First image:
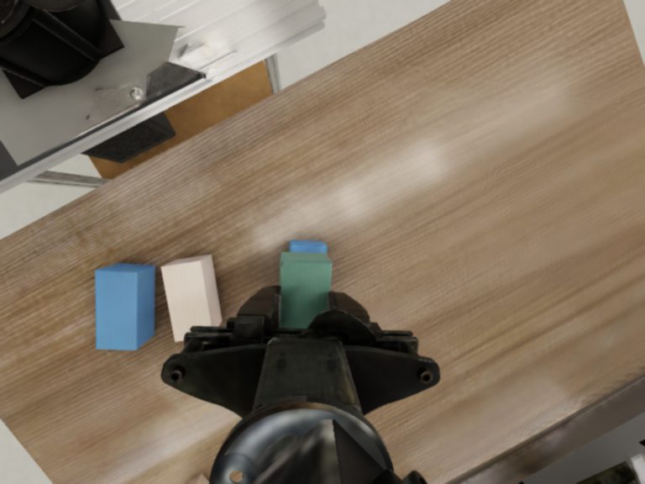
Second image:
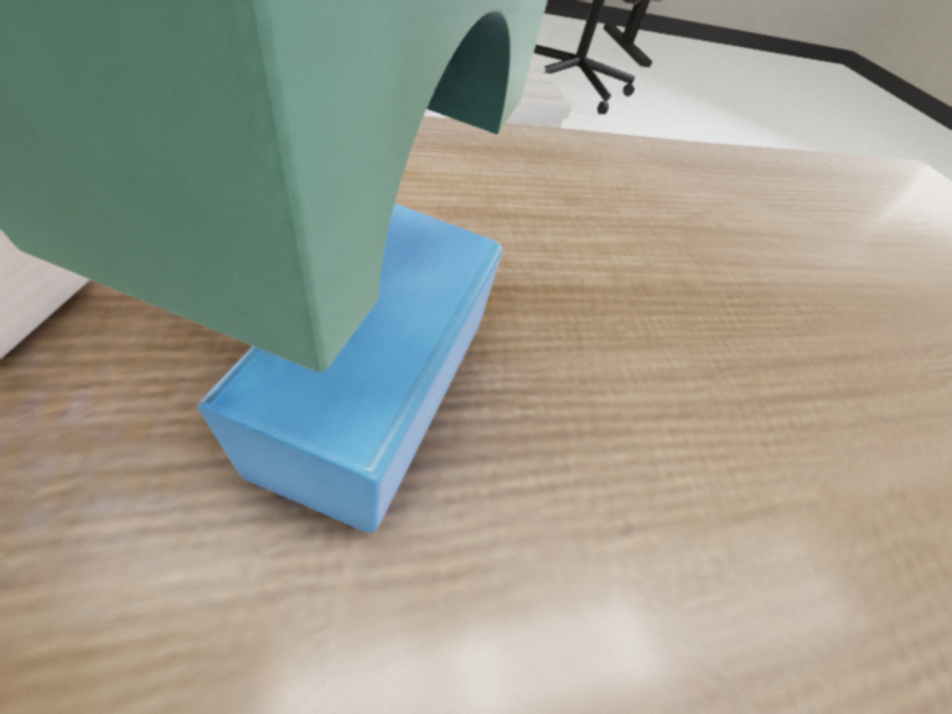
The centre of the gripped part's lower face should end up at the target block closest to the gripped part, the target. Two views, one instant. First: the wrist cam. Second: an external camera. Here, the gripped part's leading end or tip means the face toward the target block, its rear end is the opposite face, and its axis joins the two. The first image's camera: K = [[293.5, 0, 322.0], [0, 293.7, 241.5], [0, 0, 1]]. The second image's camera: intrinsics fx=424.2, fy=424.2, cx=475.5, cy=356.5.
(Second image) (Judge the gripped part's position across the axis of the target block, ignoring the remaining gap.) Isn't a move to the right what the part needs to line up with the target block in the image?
Yes
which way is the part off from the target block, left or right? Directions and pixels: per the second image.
left
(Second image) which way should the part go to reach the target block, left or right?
right
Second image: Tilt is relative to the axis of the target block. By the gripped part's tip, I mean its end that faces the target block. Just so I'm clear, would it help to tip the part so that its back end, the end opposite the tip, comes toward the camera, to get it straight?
No
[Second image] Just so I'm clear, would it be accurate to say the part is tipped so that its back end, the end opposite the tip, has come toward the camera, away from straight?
Yes
